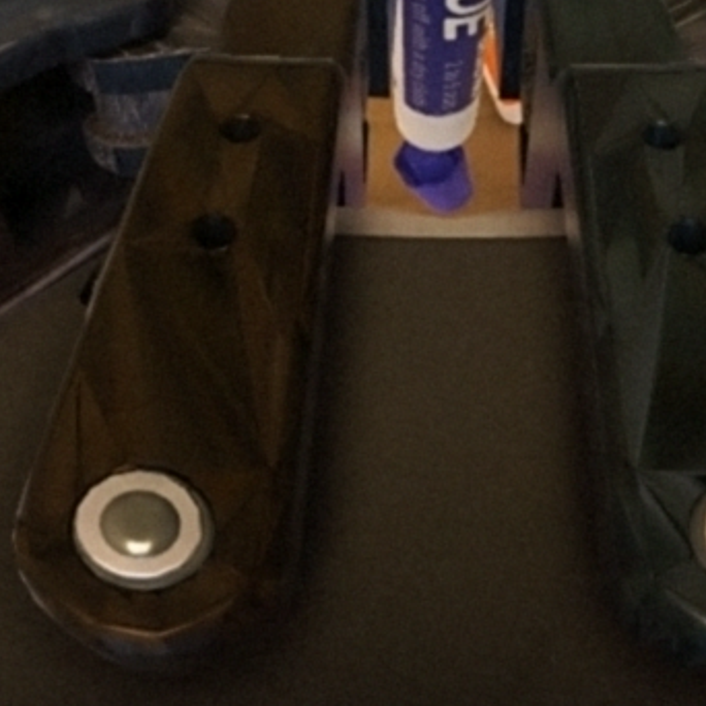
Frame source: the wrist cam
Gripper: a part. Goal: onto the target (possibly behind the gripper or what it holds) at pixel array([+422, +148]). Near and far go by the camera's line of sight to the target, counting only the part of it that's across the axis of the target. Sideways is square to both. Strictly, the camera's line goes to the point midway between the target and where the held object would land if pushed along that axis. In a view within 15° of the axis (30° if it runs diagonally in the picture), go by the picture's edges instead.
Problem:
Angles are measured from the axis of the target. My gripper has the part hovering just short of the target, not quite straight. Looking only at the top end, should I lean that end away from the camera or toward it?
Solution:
Away from the camera.
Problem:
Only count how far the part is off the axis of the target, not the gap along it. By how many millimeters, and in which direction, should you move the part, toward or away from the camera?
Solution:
19 mm away from the camera
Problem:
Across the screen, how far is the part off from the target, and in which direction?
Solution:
7 mm to the right
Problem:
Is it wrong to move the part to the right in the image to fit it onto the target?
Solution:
Yes
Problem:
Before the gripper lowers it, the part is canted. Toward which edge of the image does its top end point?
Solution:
Right
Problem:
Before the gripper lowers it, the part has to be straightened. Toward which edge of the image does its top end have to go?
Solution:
Left
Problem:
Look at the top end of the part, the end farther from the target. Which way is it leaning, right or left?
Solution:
Right
